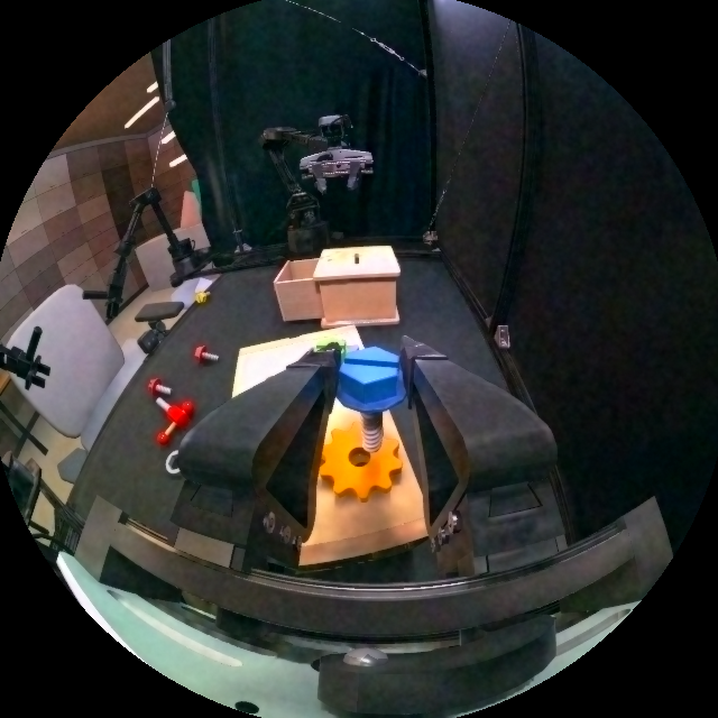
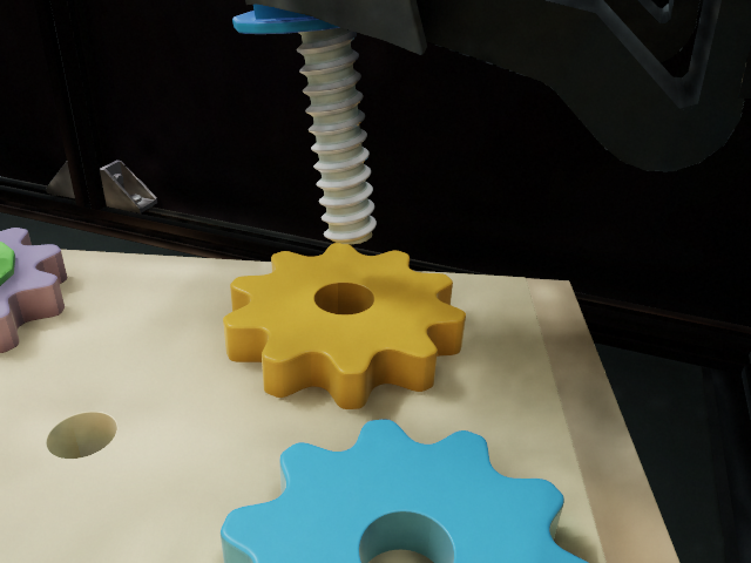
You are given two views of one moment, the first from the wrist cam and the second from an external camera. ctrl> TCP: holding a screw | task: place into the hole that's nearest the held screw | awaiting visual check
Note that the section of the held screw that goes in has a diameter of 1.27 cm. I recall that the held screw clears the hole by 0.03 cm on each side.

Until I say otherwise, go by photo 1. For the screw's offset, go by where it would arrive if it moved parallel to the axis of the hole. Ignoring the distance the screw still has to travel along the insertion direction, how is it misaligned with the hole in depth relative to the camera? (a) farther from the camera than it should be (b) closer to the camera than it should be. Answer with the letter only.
a
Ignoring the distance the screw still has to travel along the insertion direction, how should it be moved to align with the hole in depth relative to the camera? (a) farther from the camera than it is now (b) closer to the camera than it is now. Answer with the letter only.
b
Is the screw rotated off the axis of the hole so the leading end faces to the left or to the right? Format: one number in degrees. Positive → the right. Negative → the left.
-1
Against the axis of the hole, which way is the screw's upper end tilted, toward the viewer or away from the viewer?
away
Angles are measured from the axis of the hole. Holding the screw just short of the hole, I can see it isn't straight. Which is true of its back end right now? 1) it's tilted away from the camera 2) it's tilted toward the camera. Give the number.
1
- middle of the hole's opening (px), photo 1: [359, 456]
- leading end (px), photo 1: [372, 445]
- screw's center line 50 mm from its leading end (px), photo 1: [370, 378]
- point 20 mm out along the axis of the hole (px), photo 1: [357, 441]
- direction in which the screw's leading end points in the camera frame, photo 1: [0.05, 0.82, 0.57]
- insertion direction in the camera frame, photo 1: [0.06, 0.73, 0.68]
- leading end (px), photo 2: [348, 237]
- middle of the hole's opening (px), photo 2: [344, 297]
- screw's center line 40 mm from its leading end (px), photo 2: [324, 54]
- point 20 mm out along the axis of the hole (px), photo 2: [345, 217]
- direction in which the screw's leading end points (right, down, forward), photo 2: [0.10, 0.88, 0.47]
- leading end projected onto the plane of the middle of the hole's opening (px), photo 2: [347, 278]
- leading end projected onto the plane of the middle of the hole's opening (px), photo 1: [372, 453]
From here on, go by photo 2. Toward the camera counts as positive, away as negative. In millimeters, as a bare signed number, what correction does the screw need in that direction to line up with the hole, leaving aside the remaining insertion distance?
8.5
